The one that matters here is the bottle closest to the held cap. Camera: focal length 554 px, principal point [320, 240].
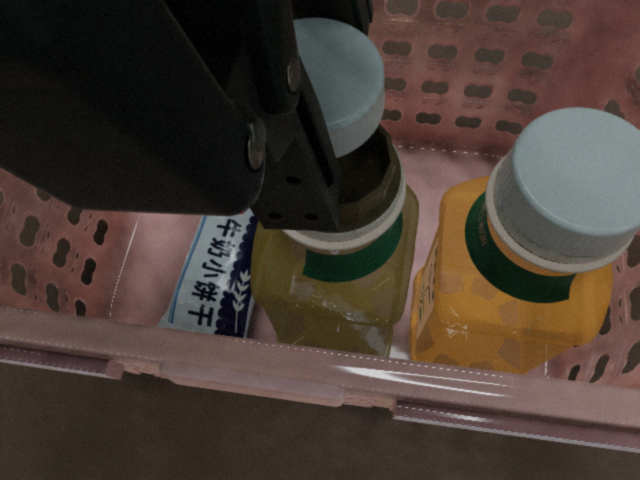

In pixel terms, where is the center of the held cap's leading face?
[313, 102]
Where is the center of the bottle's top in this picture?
[333, 155]
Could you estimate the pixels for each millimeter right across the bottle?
3.7
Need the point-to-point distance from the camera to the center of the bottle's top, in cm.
15.1 cm
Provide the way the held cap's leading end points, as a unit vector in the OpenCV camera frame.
[0.06, 0.42, 0.91]
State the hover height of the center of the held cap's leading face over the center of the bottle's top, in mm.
3.2
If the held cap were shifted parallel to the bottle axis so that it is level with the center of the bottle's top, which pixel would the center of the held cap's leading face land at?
[313, 109]
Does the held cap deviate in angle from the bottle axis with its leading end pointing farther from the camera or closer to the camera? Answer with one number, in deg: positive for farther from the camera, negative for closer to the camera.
-1
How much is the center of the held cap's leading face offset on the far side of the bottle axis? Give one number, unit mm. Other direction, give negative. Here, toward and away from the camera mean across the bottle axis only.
15.3
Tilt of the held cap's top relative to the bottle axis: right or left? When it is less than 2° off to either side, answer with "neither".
neither
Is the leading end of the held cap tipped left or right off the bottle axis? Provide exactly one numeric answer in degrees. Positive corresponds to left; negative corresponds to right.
-1
